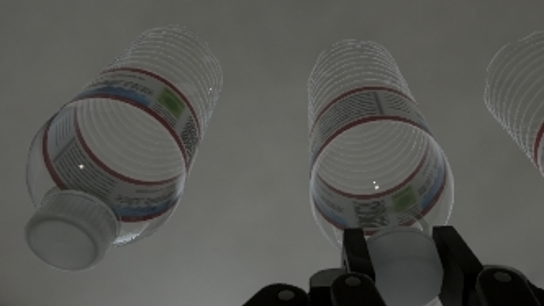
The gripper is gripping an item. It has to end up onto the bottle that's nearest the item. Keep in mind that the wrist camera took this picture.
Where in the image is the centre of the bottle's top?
[391, 238]

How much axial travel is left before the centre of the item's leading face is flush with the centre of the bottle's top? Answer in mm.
16.3 mm

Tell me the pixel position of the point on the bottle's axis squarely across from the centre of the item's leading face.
[398, 265]

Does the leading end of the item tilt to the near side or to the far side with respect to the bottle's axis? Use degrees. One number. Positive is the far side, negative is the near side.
-2

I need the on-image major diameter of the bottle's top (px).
77 px

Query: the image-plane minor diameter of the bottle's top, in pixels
58 px

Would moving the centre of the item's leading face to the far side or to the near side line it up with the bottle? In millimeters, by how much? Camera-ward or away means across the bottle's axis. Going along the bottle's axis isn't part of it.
Far side, 4.7 mm

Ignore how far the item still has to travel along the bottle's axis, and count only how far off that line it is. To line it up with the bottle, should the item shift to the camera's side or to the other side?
the other side

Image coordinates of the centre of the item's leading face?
[396, 256]

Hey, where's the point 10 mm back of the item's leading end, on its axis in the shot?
[401, 275]

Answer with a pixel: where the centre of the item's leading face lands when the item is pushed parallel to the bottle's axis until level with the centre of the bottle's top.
[389, 229]

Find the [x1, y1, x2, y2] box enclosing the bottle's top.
[353, 207, 429, 267]

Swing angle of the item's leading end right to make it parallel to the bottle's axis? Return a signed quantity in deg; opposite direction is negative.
-1

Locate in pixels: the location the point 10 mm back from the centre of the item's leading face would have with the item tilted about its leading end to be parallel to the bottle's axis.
[401, 275]
